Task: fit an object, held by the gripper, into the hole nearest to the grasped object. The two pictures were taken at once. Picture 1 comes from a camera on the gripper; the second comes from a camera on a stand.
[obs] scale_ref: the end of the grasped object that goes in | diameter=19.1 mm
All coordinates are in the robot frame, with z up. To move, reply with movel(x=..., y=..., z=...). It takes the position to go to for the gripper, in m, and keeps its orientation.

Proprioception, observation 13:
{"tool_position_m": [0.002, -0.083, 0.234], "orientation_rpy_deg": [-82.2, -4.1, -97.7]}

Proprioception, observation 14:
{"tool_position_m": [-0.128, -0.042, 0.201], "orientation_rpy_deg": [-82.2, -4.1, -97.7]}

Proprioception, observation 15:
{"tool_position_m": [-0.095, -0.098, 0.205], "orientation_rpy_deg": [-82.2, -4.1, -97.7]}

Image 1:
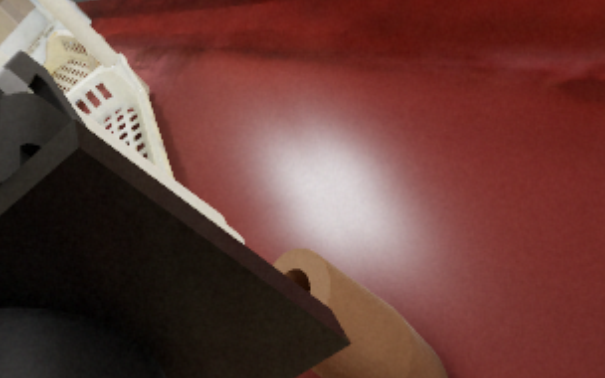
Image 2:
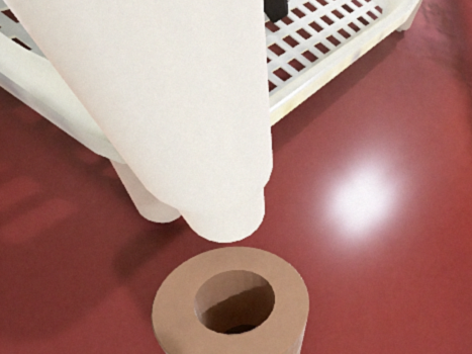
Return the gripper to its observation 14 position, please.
movel(x=-0.128, y=-0.042, z=0.201)
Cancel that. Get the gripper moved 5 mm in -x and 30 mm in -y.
movel(x=-0.100, y=-0.128, z=0.205)
